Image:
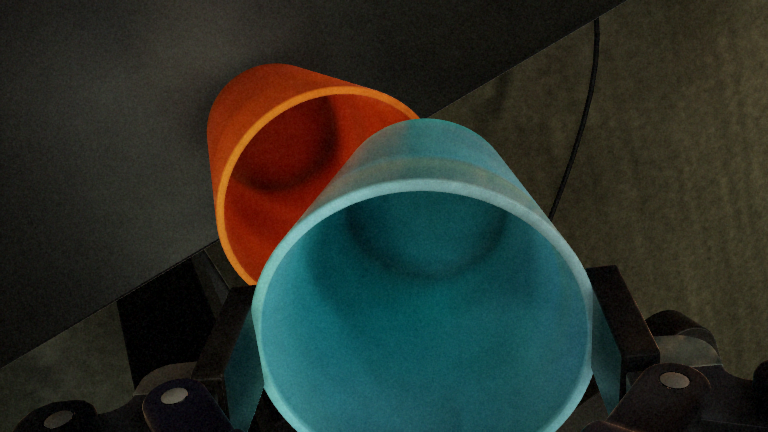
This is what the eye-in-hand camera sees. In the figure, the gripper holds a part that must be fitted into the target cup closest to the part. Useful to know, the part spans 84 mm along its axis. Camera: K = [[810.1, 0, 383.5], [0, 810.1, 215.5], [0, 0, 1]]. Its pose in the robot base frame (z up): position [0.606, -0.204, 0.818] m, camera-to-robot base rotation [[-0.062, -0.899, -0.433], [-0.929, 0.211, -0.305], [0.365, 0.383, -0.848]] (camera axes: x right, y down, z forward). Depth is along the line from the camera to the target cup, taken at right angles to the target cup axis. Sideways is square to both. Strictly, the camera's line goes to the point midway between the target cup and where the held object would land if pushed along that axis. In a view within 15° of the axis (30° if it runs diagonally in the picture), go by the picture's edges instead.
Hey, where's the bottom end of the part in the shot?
(425, 200)
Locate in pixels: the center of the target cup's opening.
(336, 204)
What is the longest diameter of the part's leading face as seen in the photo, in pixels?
174
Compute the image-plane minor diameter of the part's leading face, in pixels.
159
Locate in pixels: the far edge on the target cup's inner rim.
(402, 268)
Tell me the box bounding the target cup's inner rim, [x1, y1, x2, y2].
[224, 95, 438, 303]
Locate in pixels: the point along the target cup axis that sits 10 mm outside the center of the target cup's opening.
(346, 216)
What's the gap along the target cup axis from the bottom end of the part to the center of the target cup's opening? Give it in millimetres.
16.2 mm
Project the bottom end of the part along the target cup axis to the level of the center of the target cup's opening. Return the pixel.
(405, 183)
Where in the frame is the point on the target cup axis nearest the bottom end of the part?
(353, 223)
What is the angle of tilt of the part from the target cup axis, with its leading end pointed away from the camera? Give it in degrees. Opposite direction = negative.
+17
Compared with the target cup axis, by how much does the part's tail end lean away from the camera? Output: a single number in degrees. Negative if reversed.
-17
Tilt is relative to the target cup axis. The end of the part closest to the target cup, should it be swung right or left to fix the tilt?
It should be swung left.
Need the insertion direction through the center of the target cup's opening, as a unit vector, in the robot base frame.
[0.00, 0.00, -1.00]
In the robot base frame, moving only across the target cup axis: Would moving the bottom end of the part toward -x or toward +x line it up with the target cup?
-x
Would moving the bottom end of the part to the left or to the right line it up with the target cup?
left
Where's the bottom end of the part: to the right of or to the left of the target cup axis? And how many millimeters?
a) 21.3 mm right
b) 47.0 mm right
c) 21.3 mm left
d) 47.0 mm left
a
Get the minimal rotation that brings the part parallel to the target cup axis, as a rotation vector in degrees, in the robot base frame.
[24, -2, 0]
